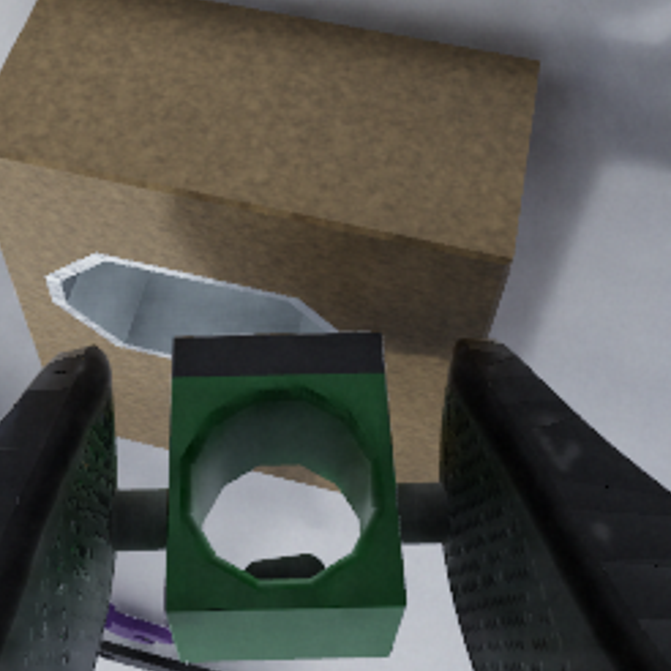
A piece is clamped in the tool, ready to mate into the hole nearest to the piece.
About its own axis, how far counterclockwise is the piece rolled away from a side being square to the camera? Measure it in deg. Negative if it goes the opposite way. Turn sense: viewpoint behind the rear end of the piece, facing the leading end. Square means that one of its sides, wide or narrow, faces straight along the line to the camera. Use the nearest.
-1
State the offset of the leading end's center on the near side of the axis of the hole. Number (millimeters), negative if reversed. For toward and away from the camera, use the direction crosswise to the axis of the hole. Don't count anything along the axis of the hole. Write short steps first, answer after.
Leading end at (277, 372), hole at (200, 324)
Gap along the axis ≈ 10.0 mm
Pushed straight in, it lands at (297, 295)
Its miss has a component of 55.9 px to the near side
Scale that way ≈ 3.77 px/mm
Offset = 55.9 / 3.77 = 14.8 mm
Final answer: 14.8
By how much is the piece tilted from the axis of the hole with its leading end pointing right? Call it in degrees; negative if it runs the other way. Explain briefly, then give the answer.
Leading end at (277, 372)
20 mm back along its center line: (282, 557)
If it were straight, that would be at (229, 550)
The difference has a component of 52.8 px right
At about 9.94 px/mm, that's 52.8 / 9.94 = 5.3 mm
Its rear end leans asin(5.3 / 20) = 15° that way, so its leading end points left
Final answer: -15
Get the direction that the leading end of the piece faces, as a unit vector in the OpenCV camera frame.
[-0.02, -0.78, 0.62]
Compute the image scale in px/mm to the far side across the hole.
3.5
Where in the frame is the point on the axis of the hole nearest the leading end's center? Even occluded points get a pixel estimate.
(177, 395)
